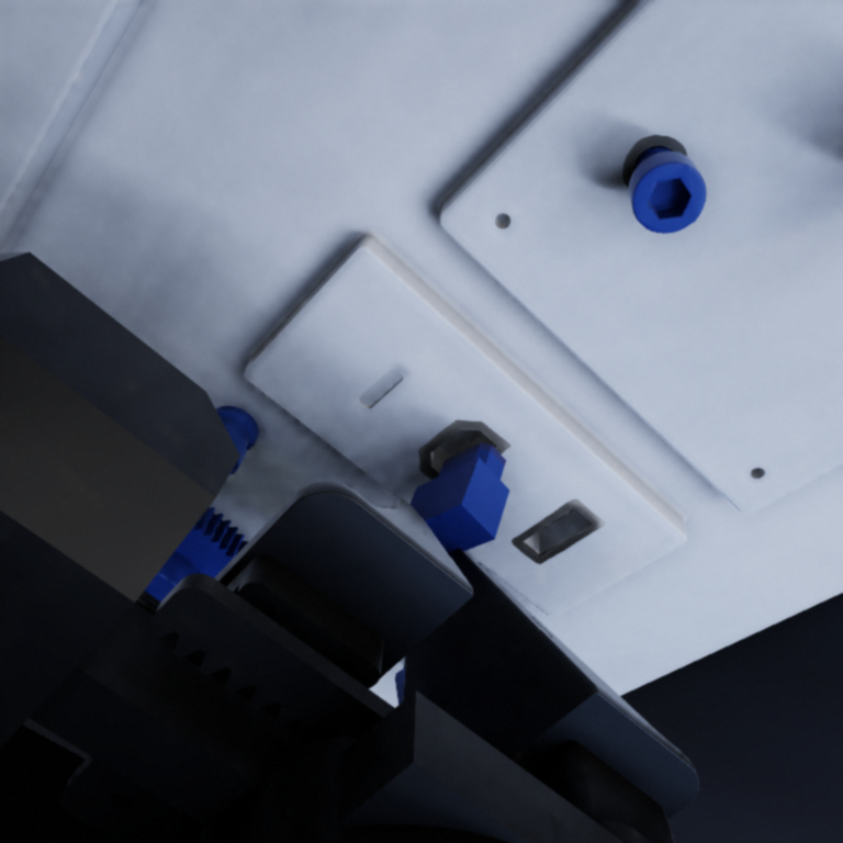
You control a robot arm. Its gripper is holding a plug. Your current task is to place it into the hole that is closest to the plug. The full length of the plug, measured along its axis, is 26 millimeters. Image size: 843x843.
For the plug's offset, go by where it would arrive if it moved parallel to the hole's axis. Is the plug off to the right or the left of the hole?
It's off to the right.

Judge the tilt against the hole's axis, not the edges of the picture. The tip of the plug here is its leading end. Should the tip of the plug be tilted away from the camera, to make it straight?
Yes

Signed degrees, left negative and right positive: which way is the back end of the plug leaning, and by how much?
-8°

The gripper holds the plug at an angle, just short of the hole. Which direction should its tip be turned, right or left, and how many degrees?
Left, 8 degrees

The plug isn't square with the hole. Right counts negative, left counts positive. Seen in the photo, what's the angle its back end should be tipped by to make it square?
-8°
